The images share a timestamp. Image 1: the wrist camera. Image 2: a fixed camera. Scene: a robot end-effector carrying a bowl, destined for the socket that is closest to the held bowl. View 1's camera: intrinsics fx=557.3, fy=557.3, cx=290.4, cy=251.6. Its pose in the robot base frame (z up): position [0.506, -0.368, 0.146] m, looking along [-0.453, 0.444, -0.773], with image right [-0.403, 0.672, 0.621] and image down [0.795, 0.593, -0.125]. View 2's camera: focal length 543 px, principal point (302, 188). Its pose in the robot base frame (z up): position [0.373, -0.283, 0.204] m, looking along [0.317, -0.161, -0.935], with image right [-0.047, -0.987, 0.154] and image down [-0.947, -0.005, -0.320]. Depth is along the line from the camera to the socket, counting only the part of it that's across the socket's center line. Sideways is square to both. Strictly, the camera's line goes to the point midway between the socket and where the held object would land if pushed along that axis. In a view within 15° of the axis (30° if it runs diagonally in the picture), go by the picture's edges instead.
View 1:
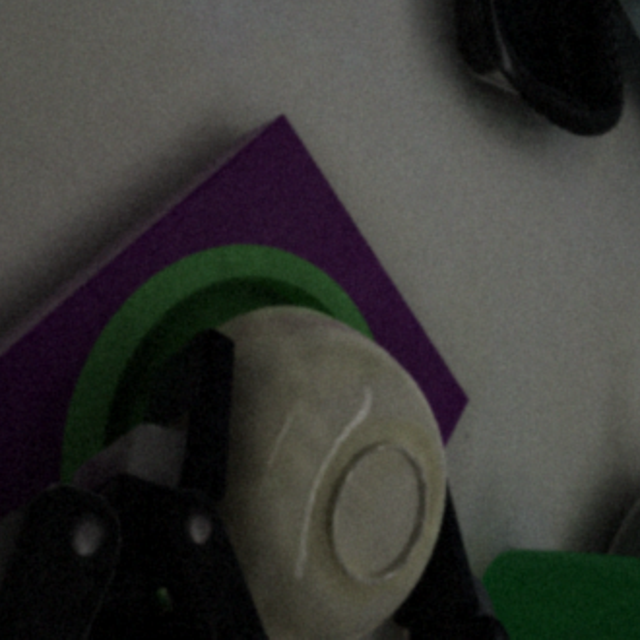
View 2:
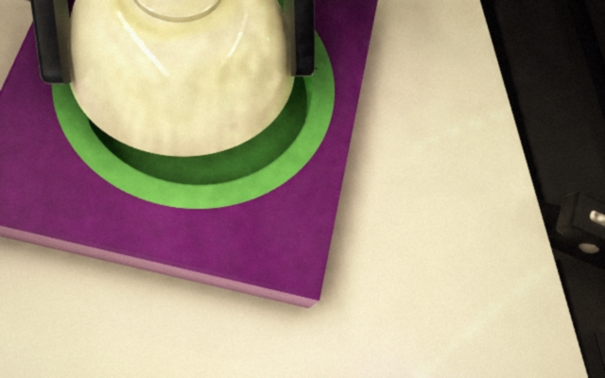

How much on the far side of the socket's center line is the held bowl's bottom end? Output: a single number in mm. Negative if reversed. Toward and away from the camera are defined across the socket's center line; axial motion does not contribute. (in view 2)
4.1
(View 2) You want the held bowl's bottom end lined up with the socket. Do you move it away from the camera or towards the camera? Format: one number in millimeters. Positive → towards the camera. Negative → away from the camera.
4.1
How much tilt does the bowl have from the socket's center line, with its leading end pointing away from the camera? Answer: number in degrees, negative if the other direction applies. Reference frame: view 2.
-6
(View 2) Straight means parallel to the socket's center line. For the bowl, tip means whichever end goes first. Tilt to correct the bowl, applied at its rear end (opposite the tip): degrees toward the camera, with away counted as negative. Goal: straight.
6°
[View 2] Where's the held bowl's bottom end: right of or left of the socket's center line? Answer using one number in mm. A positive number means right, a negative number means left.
-4.8
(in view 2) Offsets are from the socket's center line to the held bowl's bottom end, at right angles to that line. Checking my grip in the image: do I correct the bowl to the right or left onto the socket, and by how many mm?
Right, 4.8 mm
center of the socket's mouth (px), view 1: (261, 436)
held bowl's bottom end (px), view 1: (281, 461)
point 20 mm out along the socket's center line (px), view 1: (309, 447)
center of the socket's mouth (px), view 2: (199, 77)
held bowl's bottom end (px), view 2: (184, 60)
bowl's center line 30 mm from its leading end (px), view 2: (179, 1)
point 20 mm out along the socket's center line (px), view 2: (197, 48)
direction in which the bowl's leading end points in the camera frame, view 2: [-0.13, 0.42, 0.90]
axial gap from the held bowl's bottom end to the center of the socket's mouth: 5.6 mm
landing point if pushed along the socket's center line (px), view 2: (185, 68)
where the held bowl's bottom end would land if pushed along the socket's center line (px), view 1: (268, 457)
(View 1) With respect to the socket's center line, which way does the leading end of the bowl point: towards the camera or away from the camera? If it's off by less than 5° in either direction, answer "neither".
neither
